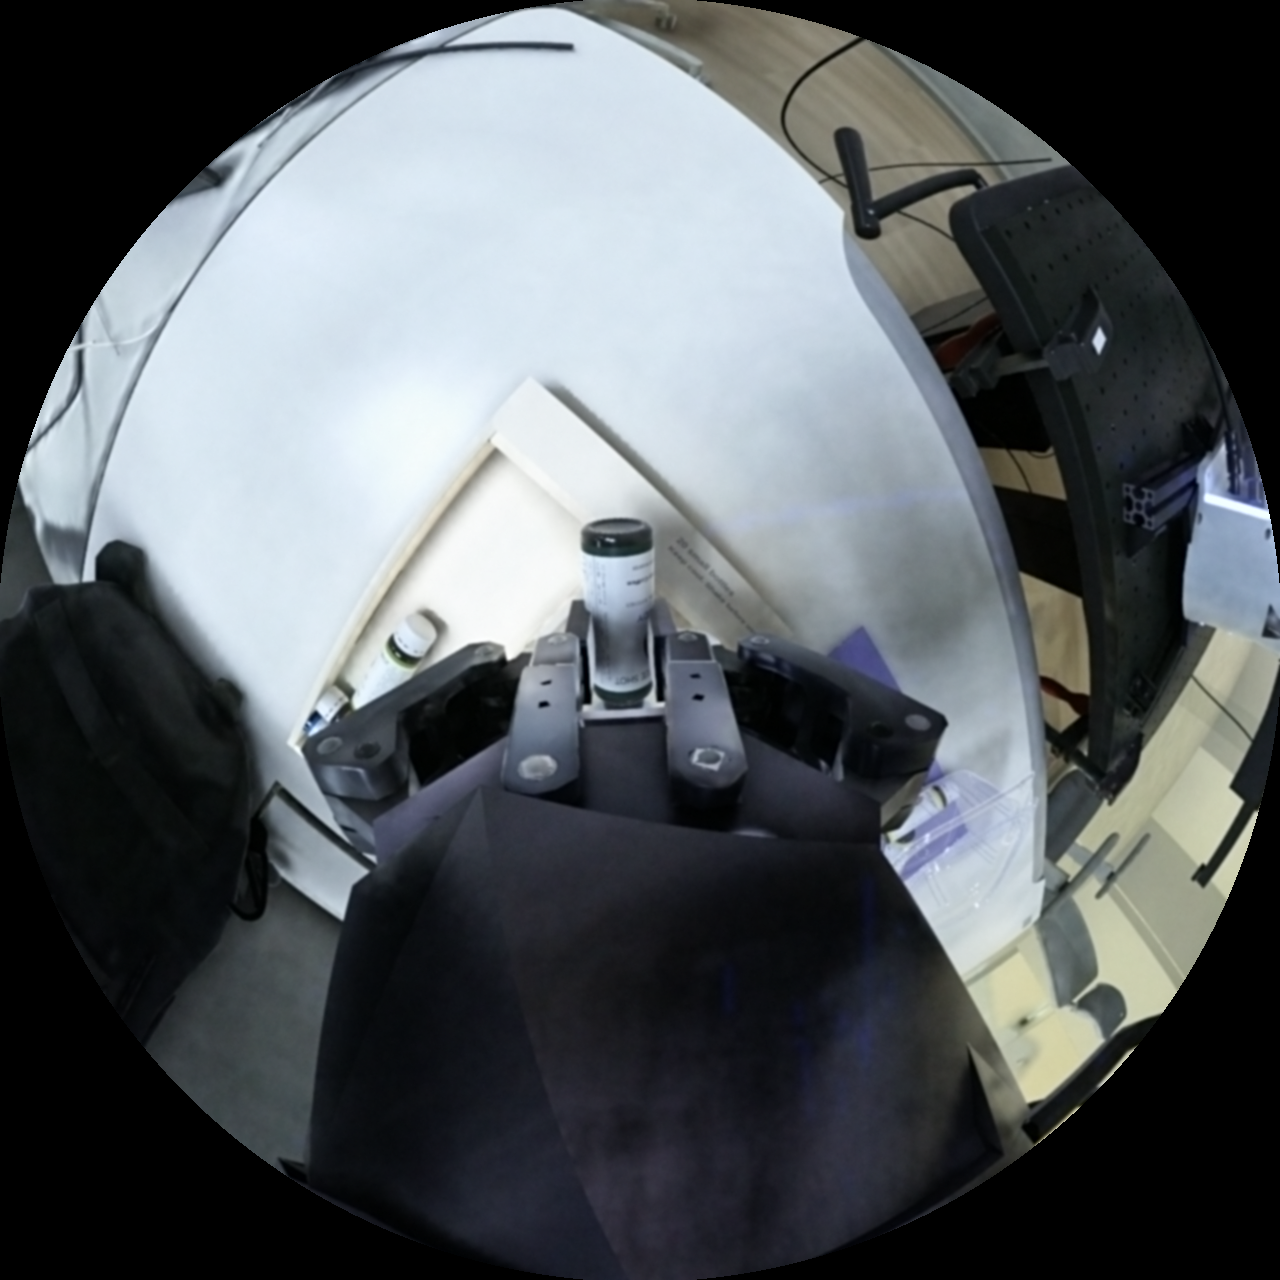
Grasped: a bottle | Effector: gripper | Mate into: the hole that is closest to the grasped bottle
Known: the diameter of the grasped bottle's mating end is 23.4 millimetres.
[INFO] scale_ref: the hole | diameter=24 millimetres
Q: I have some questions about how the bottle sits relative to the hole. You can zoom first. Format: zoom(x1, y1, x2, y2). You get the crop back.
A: zoom(490, 450, 830, 790)
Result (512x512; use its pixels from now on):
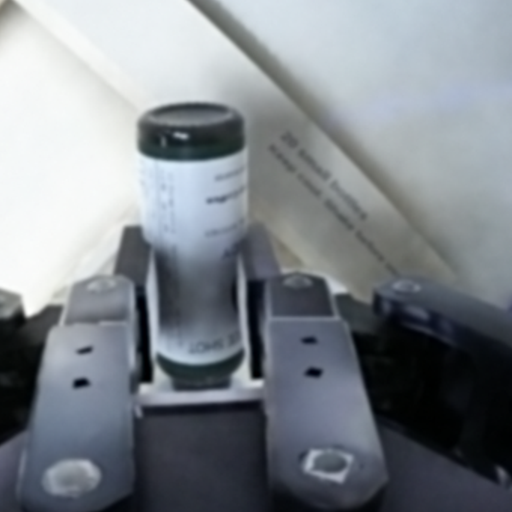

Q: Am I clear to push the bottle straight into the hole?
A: Not yet. Tilt the bottle's back end 7° away from the camera, pivoting on its leading end. Move the bottle 2 mm away from the camera. Then slide it straight in.
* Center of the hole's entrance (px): [200, 392]
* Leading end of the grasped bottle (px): [201, 380]
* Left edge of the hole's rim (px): [155, 393]
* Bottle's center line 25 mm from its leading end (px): [197, 297]
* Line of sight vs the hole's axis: 58°
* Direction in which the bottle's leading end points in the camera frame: [0.02, 0.87, 0.49]
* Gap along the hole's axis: 5 mm
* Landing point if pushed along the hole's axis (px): [202, 395]
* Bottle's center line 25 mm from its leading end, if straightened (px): [198, 291]
